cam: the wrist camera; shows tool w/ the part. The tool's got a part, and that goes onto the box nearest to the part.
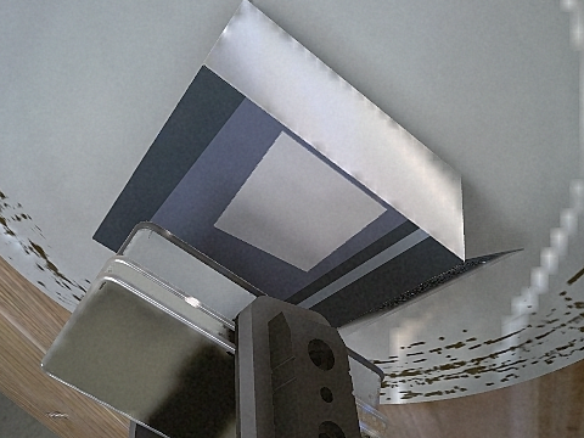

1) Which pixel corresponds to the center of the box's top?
(256, 250)
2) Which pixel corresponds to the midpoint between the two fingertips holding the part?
(219, 374)
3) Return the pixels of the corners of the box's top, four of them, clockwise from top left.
(201, 61), (470, 264), (288, 357), (89, 238)
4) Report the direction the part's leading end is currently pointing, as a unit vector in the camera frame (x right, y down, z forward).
[0.25, -0.68, 0.69]
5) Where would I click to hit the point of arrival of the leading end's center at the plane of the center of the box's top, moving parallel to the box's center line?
(247, 267)
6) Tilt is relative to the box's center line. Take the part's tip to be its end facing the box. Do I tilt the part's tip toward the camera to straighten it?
Yes.
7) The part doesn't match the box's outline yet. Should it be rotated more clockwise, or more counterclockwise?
It should be rotated more clockwise.
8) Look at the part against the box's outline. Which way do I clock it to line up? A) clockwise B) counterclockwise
A
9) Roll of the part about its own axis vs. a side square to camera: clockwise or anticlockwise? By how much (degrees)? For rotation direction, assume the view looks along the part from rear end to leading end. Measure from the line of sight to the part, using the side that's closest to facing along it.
Clockwise, 20°
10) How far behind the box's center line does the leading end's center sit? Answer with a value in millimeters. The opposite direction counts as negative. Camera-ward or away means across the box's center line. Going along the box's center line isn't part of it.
+8.9
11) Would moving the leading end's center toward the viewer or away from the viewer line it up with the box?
Toward
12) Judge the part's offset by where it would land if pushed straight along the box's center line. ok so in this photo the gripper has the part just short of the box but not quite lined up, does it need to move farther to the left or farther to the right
farther to the right
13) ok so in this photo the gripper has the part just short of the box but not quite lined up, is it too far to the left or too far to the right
too far to the left
